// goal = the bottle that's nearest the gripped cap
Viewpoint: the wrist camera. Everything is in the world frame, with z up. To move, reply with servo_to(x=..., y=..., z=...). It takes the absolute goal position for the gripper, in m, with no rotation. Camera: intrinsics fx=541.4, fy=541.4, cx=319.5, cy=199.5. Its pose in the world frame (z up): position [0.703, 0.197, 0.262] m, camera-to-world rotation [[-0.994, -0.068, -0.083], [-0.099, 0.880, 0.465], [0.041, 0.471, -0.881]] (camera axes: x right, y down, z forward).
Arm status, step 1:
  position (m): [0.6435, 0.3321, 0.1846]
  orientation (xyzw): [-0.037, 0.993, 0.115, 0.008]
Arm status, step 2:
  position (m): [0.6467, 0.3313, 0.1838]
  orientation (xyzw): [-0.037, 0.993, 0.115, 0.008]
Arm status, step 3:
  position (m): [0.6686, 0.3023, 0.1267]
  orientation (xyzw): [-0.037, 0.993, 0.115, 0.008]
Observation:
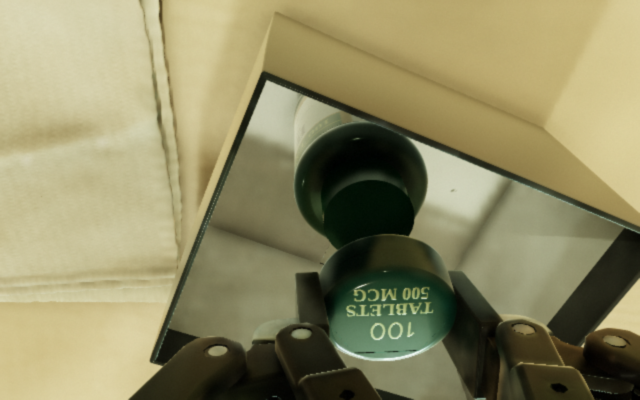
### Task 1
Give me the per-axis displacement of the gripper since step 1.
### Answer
[0.0251, -0.0298, -0.0579]
